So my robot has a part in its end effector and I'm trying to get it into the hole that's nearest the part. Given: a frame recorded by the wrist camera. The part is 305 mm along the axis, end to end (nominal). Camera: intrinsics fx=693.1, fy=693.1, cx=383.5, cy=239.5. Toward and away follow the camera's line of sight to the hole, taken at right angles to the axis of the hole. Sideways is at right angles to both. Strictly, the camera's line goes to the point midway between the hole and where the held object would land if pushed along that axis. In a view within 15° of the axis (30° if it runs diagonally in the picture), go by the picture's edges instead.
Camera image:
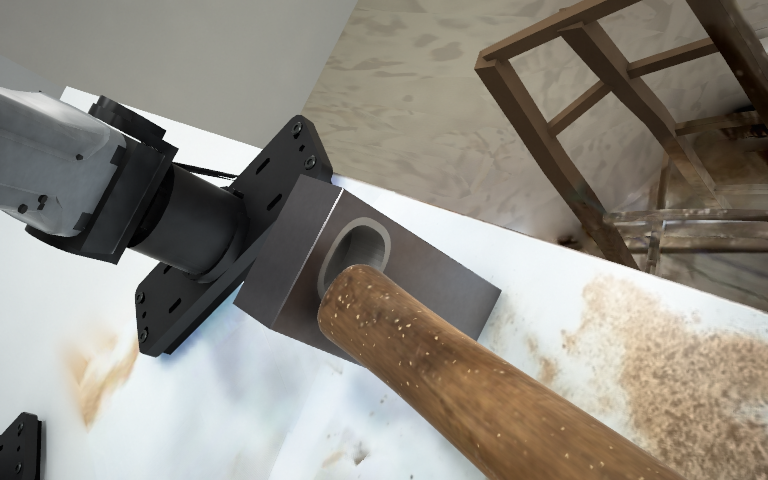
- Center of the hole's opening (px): (355, 265)
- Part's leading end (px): (345, 297)
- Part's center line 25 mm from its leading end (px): (378, 323)
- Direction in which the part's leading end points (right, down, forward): [-0.51, -0.29, 0.81]
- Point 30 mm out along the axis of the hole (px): (404, 288)
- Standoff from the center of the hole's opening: 6 mm
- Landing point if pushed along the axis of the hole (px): (335, 292)

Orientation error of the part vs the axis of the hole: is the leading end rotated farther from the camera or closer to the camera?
Farther

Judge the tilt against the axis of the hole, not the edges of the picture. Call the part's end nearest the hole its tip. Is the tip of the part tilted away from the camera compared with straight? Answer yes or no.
yes

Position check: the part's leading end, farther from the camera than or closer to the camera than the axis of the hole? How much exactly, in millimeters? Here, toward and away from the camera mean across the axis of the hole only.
3 mm closer

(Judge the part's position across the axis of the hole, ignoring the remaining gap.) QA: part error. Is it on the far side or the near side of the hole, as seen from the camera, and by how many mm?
Near side, 3 mm

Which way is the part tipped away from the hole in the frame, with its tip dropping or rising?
rising

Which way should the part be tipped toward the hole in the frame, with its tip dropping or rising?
dropping
